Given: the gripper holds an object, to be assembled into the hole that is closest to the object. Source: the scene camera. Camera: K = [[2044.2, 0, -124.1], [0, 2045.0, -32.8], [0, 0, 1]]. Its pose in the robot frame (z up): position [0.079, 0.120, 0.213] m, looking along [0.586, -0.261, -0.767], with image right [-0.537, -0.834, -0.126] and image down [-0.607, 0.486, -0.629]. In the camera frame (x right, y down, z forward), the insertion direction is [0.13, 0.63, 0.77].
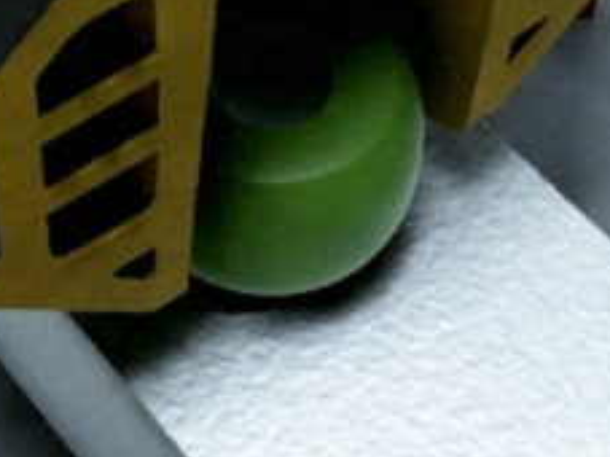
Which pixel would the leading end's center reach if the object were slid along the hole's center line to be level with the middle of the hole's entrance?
(263, 214)

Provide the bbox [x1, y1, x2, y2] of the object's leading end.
[136, 84, 395, 302]

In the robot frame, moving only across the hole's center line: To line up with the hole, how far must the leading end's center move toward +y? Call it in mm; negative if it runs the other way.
0.0

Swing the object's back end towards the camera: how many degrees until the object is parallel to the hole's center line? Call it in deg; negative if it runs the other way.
-1

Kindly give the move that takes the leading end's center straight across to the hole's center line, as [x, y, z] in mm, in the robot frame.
[5.4, 0.0, 0.0]

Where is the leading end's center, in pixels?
(264, 189)

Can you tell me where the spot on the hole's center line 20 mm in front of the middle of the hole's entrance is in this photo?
(231, 64)

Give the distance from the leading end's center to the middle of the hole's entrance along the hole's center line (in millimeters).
4.8 mm

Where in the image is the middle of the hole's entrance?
(230, 179)

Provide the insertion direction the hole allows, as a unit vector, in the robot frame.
[0.00, 0.00, -1.00]

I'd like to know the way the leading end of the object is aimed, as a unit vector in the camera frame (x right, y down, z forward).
[0.12, 0.61, 0.78]

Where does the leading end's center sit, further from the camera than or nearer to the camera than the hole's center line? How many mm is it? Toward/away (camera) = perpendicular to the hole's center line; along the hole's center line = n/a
Nearer, 4.1 mm

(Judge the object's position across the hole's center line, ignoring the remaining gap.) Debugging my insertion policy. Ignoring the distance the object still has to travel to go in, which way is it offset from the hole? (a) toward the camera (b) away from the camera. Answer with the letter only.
a

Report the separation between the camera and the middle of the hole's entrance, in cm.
21.5 cm
